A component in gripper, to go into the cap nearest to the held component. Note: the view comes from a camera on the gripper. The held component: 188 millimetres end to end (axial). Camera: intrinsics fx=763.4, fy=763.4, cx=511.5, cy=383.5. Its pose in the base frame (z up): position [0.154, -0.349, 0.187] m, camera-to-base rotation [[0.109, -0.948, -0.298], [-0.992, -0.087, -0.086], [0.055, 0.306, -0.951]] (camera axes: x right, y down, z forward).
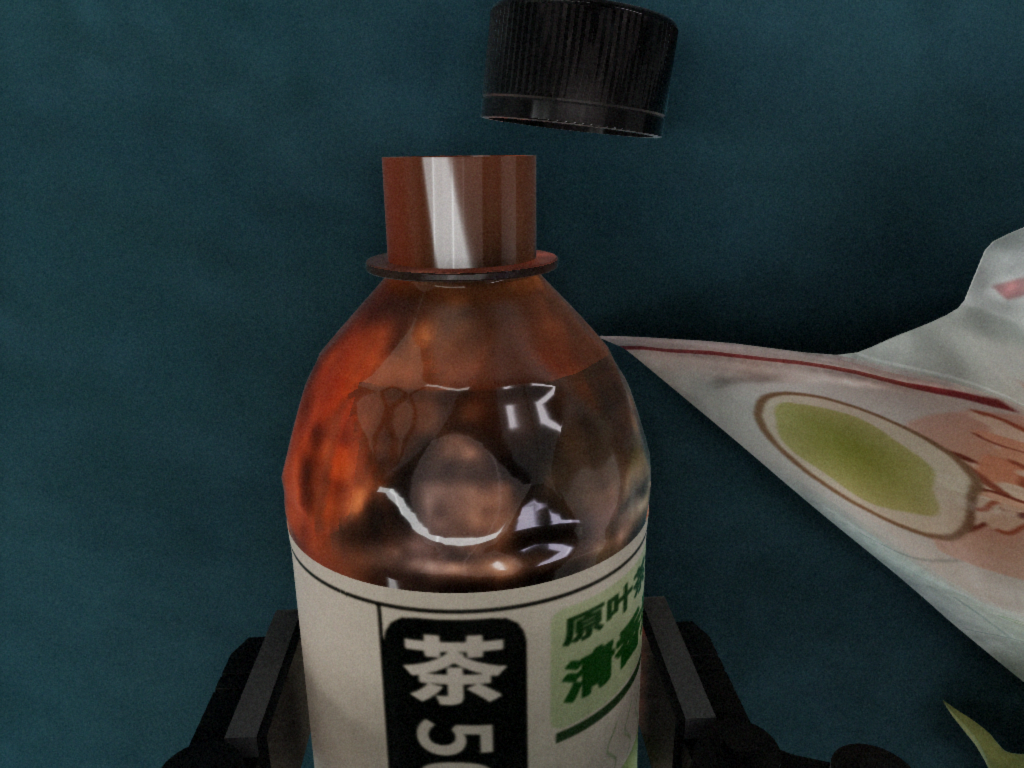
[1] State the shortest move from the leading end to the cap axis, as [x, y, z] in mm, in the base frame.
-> [0.0, -17.8, -1.8]
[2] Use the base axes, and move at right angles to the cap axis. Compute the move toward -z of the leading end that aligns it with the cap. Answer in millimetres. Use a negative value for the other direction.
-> 1.8
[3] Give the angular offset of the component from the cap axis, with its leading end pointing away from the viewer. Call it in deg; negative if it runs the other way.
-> 0
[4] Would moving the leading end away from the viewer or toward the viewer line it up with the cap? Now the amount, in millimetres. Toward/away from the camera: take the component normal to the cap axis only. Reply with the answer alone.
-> away, 2.9 mm
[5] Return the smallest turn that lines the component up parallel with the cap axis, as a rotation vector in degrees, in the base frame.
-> [0, 0, -7]
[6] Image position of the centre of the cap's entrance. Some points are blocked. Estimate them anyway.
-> [570, 127]
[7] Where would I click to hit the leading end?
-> [459, 156]
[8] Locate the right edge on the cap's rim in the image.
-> [653, 137]
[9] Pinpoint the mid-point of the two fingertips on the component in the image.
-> [474, 642]
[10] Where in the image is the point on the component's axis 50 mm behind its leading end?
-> [468, 442]
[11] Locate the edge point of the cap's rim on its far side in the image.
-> [565, 129]
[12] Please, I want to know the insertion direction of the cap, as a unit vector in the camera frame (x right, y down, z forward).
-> [0.11, -0.95, -0.29]
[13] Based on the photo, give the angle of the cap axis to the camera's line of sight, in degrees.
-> 88°
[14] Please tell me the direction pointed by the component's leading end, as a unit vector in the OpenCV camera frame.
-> [-0.01, -0.95, -0.30]
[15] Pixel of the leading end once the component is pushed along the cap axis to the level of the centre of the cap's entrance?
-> [462, 114]
